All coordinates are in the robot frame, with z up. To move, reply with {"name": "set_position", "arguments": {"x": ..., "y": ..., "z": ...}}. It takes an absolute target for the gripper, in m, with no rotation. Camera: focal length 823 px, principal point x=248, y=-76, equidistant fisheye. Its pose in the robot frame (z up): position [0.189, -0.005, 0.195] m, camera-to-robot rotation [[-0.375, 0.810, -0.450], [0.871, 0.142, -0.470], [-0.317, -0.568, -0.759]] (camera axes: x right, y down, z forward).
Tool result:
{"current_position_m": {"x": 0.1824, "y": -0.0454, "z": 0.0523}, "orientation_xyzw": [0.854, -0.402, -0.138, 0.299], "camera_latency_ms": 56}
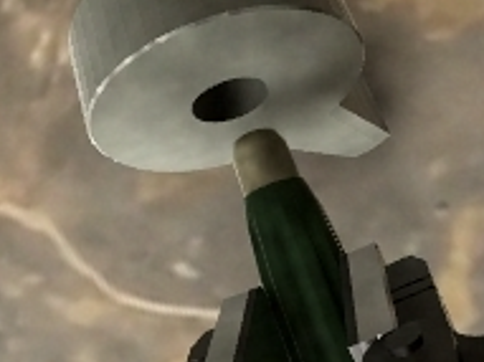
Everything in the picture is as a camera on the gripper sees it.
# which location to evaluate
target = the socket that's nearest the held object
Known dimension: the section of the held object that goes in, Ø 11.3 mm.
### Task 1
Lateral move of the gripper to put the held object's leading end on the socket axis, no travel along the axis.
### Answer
{"name": "set_position", "arguments": {"x": 0.1835, "y": -0.0466, "z": 0.0546}}
